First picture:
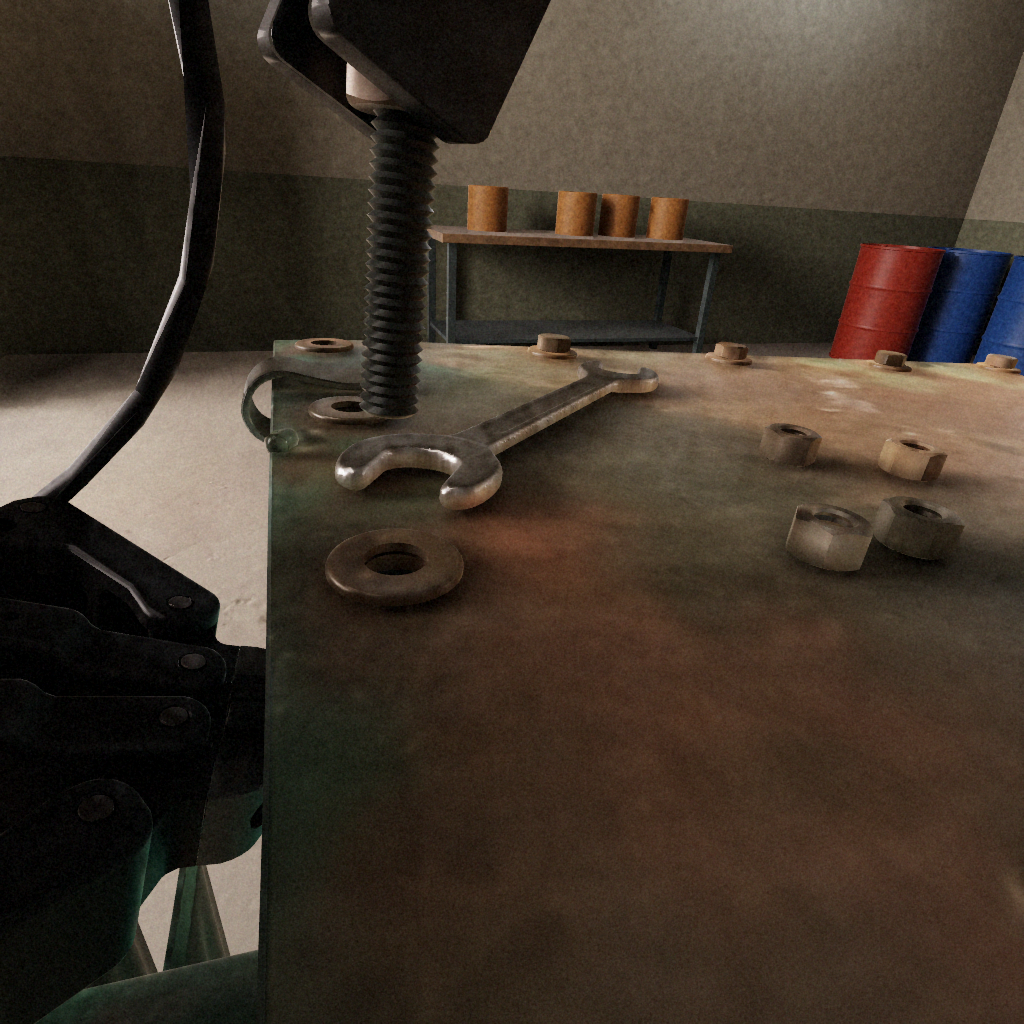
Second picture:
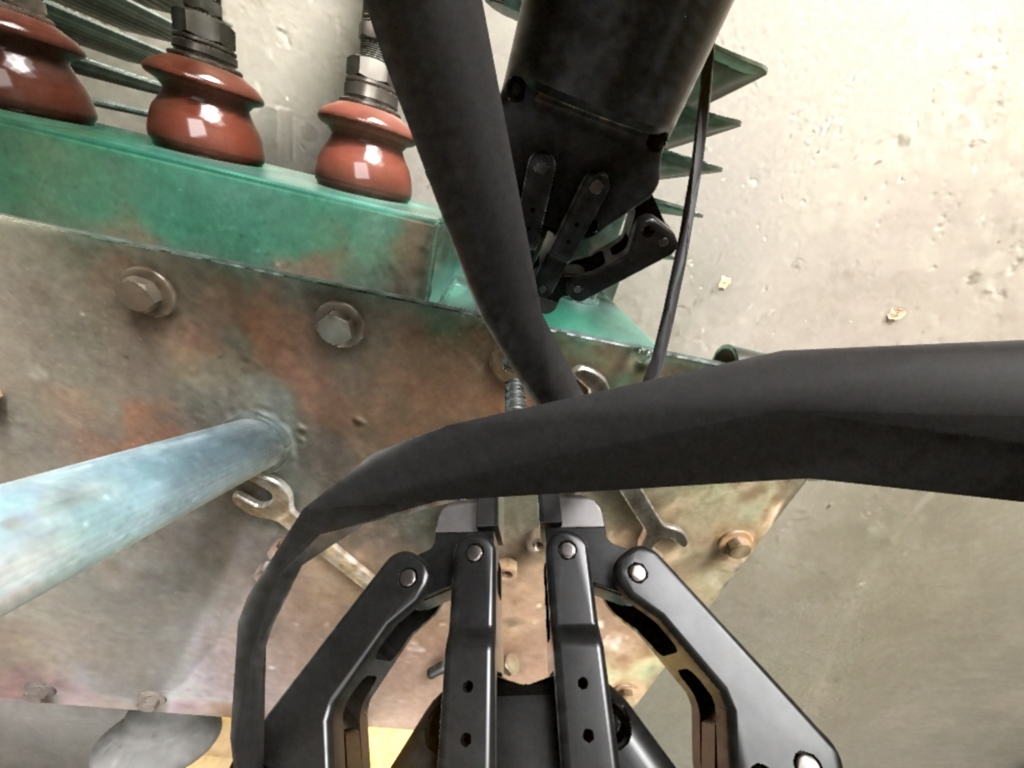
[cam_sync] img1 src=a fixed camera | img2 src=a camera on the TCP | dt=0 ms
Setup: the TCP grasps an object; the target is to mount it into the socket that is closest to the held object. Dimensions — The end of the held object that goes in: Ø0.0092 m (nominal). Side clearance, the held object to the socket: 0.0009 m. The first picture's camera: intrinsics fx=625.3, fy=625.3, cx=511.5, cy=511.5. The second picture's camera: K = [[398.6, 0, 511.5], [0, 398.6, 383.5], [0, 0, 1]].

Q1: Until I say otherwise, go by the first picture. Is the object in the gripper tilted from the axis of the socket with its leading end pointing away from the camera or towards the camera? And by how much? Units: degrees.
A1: 1° towards
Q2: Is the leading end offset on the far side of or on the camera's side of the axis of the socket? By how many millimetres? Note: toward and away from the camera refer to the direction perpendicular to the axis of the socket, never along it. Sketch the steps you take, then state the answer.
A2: The first picture: leading end at (388, 412), socket at (395, 559)
The second picture: leading end at (514, 385), socket at (512, 363)
Let g be the gap along the axis, d the offset away from the first picture's camera, and s the offset to the right in the first picture
s ≈ -1.6 mm
In the first picture it looks 23.0 mm out along the axis: 0.86 g + 0.5 d = 23.0
In the second picture it looks 0.3 mm across the axis (right is positive): 0.91 d - 0.41 s = 0.3
Solving: g = 27.0 mm, d = -0.4 mm
Answer: 0.4 mm to the camera's side
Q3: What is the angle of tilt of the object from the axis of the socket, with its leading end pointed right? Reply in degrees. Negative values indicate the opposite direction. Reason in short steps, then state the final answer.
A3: Leading end at (388, 412)
30 mm back along its center line: (401, 200)
If it were straight, that would be at (391, 199)
The difference has a component of 9.8 px right
At about 7.47 px/mm, that's 9.8 / 7.47 = 1.3 mm
Its back end leans asin(1.3 / 30) = 2° that way, so its leading end points left
Answer: -2
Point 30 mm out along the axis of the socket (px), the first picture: (399, 392)
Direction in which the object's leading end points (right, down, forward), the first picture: [-0.14, 0.90, 0.40]
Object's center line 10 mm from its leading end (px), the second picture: (515, 397)
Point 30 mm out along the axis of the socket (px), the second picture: (514, 392)
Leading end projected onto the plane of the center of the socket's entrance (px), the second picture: (513, 361)
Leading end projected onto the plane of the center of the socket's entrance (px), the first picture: (386, 560)
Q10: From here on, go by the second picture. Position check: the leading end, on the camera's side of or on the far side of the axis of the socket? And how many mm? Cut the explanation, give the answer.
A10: 1.6 mm to the camera's side
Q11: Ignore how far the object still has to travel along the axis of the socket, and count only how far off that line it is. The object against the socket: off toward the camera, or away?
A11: toward the camera
